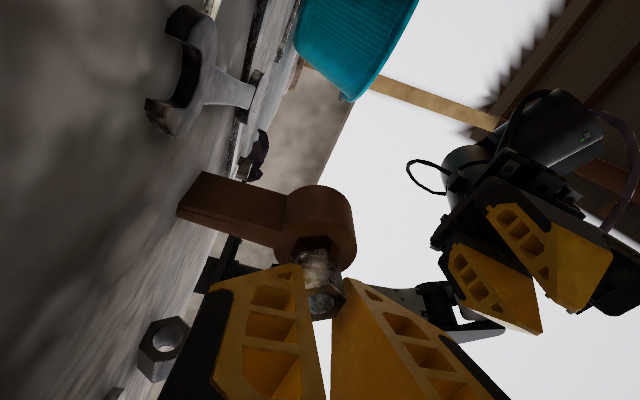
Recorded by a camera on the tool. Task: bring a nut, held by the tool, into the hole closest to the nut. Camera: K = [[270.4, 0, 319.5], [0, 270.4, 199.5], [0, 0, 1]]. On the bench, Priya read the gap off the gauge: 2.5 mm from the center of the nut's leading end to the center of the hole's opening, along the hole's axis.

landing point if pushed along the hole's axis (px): (315, 261)
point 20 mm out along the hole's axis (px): (314, 295)
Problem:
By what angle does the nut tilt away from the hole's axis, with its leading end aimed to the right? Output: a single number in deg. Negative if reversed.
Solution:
-5
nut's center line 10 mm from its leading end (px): (317, 285)
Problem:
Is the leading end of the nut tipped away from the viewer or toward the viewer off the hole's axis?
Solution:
away
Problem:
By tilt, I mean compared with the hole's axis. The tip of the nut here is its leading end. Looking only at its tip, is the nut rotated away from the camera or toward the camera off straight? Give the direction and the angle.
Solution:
Away from the camera, 7°
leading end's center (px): (314, 266)
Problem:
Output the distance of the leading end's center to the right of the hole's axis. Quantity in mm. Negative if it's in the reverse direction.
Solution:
0
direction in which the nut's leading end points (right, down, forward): [-0.09, -0.48, 0.87]
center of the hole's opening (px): (315, 252)
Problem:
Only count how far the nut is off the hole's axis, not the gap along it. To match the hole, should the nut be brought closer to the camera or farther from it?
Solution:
Closer
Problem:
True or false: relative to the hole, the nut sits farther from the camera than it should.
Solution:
True
